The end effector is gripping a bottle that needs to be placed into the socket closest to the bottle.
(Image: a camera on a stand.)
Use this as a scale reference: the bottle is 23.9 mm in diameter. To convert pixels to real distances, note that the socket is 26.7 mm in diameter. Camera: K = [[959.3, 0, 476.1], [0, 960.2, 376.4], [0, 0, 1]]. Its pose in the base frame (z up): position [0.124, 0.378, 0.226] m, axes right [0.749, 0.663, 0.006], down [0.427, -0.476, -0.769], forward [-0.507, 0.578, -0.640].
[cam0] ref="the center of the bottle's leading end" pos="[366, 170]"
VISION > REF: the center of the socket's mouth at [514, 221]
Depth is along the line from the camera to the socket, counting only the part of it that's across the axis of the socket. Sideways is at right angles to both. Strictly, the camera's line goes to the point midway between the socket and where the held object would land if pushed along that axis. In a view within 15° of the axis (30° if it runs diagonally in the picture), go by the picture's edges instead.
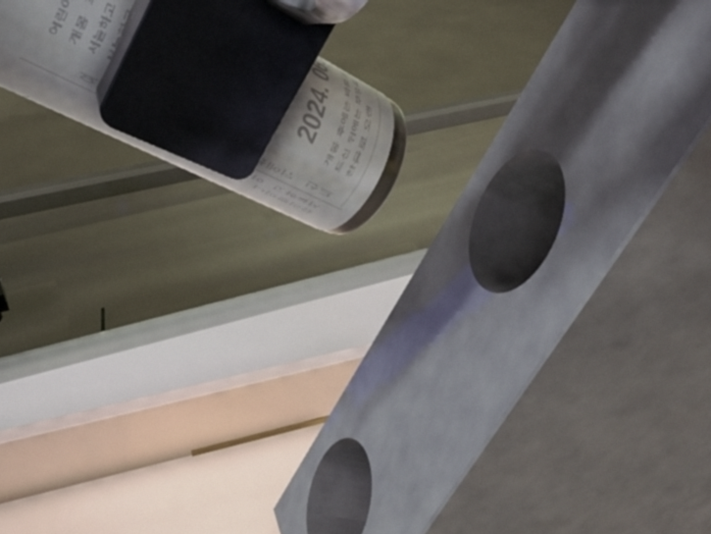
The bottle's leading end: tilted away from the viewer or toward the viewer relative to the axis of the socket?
away
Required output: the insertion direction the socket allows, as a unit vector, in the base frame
[0.39, 0.76, -0.53]
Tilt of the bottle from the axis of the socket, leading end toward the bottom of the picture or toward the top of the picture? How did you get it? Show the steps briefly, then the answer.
Leading end at [366, 170]
50 mm back along its center line: [61, 12]
If it were straight, that would be at [46, 44]
The difference has a component of 34.4 px toward the top of the picture
At about 7.72 px/mm, that's 34.4 / 7.72 = 4.5 mm
Its rear end leans asin(4.5 / 50) = 5° that way, so its leading end points toward the bottom of the picture
Final answer: down
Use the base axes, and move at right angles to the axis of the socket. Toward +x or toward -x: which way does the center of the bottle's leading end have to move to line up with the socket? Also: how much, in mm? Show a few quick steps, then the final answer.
Move toward the bottom of the picture ≈ -1.3 mm, along [0.04, -0.59, -0.81]
Move away from the viewer ≈ -2.2 mm, along [-0.92, 0.29, -0.25]
x: -1.3 × 0.04 + -2.2 × -0.92 = 2.0 mm
Final answer: +x, 2.0 mm
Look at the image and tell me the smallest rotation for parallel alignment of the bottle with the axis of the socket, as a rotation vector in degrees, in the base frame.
[5, -3, -1]
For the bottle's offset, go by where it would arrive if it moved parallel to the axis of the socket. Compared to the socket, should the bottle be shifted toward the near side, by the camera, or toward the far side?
Toward the near side, 2.2 mm.
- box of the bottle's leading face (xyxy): [324, 104, 411, 237]
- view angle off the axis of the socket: 55°
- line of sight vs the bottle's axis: 62°
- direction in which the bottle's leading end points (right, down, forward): [0.72, 0.28, 0.63]
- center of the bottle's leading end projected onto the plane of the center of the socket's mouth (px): [505, 225]
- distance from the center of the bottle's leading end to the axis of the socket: 2.6 mm
